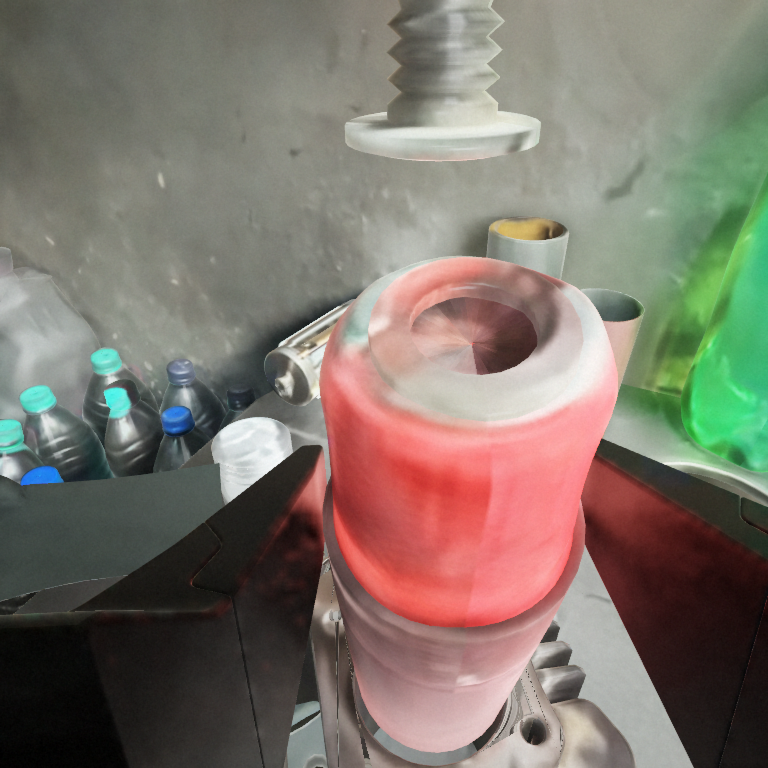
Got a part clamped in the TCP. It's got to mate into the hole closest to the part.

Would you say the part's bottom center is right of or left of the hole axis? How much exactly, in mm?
right, 0.2 mm
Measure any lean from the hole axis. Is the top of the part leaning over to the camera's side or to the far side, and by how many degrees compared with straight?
To the camera's side, 13 degrees.
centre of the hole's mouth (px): [429, 679]
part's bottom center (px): [431, 663]
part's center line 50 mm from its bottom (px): [439, 601]
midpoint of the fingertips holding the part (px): [432, 465]
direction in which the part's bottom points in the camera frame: [0.02, 0.67, 0.74]
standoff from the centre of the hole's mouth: 9.6 mm
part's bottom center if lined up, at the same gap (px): [430, 663]
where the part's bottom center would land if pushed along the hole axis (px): [430, 679]
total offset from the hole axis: 0.2 mm
